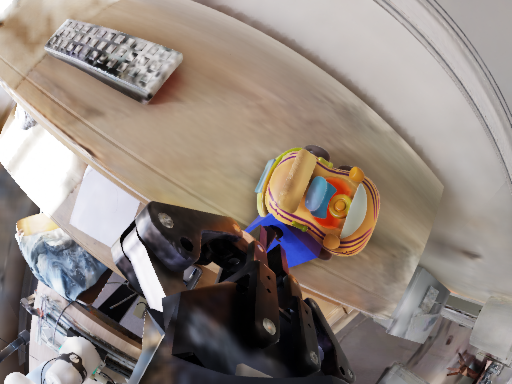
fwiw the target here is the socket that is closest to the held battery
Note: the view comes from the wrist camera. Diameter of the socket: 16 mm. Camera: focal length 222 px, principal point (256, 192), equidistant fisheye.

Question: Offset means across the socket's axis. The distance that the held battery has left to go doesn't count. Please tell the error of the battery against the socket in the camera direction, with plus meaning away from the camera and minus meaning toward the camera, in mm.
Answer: -6.5 mm
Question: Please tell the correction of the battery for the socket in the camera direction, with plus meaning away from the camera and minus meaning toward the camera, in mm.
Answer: +6.5 mm
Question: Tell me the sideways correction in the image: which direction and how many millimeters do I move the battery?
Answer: Right, 4.5 mm
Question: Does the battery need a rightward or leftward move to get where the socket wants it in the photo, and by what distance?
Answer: Rightward, 4.5 mm
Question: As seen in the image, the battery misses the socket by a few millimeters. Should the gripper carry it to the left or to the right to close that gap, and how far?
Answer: To the right, 4.5 mm
